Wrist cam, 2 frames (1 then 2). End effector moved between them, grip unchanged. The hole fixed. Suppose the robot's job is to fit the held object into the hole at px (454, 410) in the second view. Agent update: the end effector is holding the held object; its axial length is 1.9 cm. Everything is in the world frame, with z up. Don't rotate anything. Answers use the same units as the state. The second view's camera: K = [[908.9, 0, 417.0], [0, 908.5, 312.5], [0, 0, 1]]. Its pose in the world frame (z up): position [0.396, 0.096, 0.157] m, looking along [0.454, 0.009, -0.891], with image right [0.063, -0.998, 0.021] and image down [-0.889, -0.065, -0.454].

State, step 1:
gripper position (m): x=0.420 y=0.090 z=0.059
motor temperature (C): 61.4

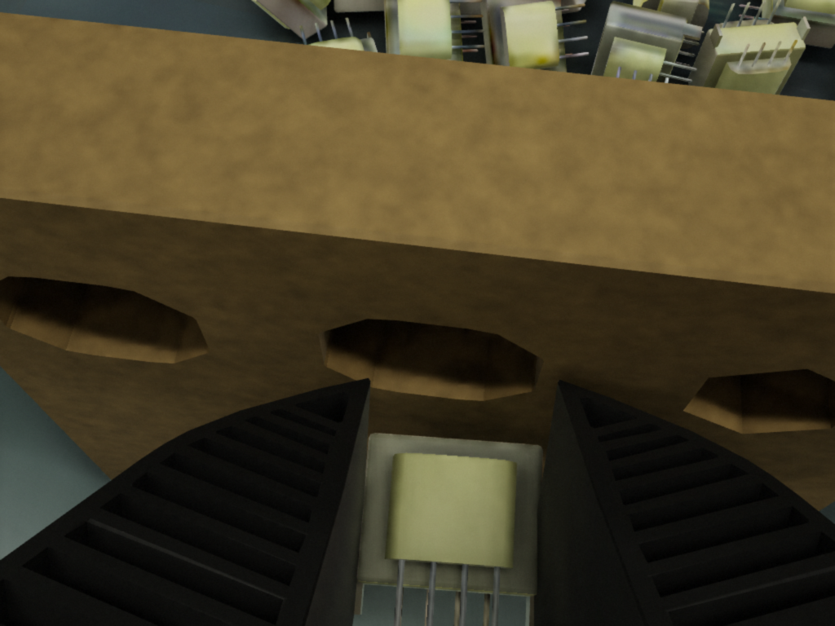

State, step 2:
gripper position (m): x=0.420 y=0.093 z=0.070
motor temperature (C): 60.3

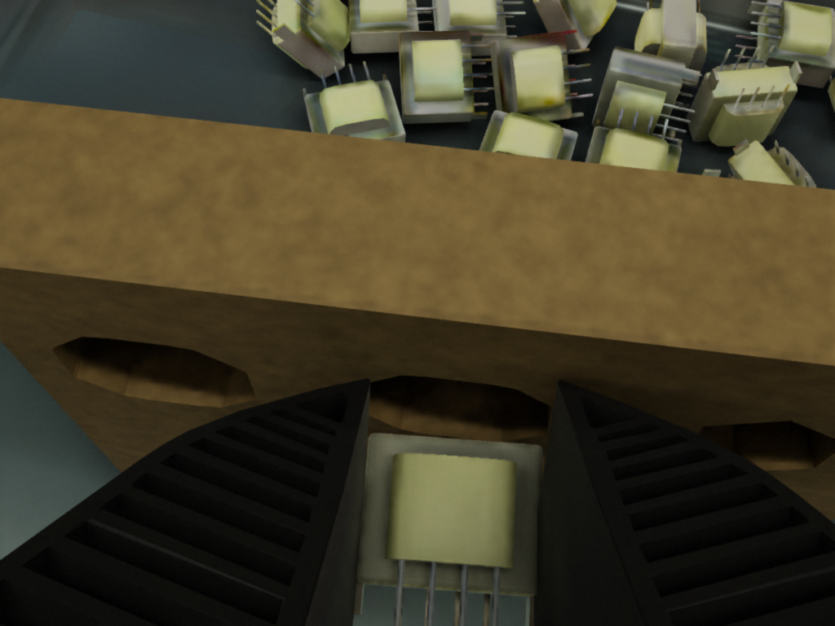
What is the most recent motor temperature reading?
60.3 C

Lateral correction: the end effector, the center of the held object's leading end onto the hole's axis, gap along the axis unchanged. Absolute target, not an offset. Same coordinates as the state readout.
x=0.420 y=0.093 z=0.070

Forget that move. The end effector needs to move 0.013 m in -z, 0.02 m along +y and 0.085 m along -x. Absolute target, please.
x=0.335 y=0.113 z=0.057

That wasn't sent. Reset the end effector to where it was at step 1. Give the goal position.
x=0.420 y=0.090 z=0.059
